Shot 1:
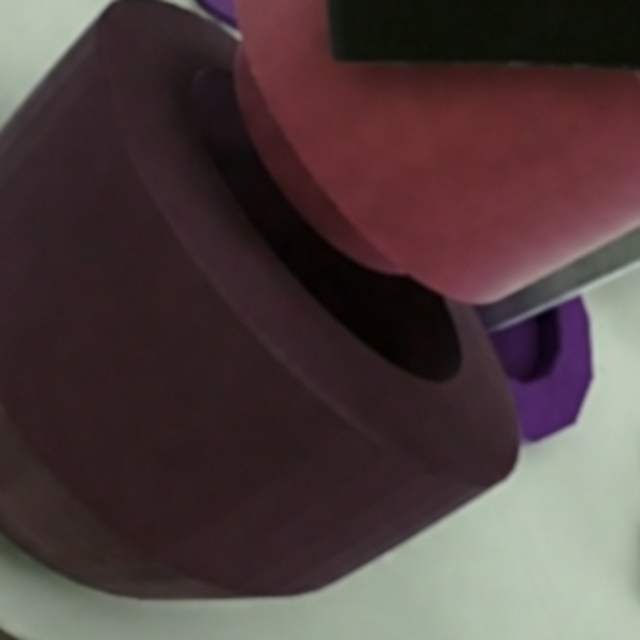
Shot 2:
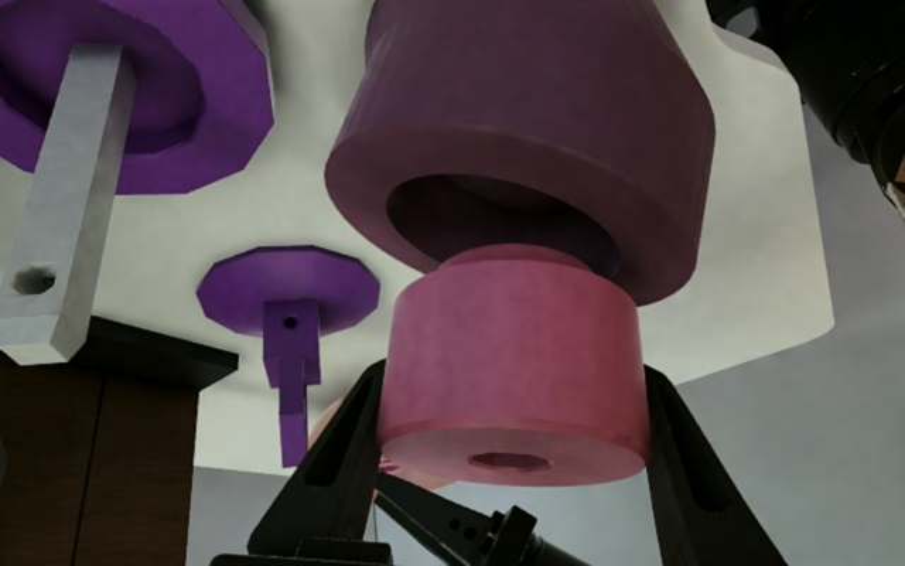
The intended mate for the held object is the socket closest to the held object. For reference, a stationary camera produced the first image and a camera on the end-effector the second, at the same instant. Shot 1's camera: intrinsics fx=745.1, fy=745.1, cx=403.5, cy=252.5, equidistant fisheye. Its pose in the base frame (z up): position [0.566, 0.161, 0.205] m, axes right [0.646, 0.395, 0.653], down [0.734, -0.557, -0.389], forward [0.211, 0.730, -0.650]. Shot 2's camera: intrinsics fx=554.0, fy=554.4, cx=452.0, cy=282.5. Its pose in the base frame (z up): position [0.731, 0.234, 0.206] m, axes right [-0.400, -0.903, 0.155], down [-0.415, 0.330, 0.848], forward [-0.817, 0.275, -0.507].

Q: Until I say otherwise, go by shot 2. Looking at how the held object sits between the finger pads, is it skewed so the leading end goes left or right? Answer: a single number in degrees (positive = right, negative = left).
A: 0
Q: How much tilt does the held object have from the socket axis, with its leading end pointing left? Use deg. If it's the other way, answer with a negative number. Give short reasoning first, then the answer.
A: Leading end at (513, 288)
50 mm back along its center line: (510, 441)
If it were straight, that would be at (472, 439)
The difference has a component of 35.1 px right
At about 3.45 px/mm, that's 35.1 / 3.45 = 10.2 mm
Its rear end leans asin(10.2 / 50) = 12° that way, so its leading end points left
=> 12
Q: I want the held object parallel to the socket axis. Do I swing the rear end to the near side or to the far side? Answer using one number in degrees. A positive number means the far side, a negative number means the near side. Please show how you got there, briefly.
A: If it were straight, the held object would be seen about 70° from end-on
It's seen about 61° from end-on
Its rear end leans 70 - 61 = 9° to the near side, so its leading end points to the far side
=> 9
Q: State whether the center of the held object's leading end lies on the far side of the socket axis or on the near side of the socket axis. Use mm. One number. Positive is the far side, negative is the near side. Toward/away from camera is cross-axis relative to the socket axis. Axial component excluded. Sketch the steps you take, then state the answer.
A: Shot 2: leading end at (513, 288), socket at (499, 242)
Shot 1: leading end at (343, 143), socket at (337, 216)
Let g be the gap along the axis, d the offset away from shot 2's camera, and s the offset to the right in shot 2
s ≈ 8.6 mm
In shot 2 it looks 13.2 mm out along the axis: 0.91 g + 0.41 d - 0.01 s = 13.2
In shot 1 it looks -9.6 mm across the axis (down is positive): -0.95 d - 0.31 s = -9.6
Solving: g = 11.3 mm, d = 7.3 mm
=> 7.3
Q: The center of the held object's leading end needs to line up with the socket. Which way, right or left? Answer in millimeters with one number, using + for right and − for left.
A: -8.6
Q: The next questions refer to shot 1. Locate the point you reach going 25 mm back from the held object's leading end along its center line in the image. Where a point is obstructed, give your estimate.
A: (451, 68)
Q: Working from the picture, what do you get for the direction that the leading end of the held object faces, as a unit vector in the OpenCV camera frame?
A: [-0.77, 0.45, 0.46]
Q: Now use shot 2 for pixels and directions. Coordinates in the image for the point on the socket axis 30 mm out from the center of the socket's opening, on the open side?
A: (474, 328)
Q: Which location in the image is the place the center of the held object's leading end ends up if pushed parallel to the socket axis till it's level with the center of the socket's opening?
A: (521, 257)
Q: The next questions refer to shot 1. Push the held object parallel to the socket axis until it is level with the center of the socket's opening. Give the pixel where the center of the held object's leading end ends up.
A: (298, 182)
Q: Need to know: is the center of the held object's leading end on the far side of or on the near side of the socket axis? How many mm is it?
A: near side, 5.5 mm
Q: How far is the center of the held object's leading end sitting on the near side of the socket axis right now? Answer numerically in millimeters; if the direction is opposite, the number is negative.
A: 5.5
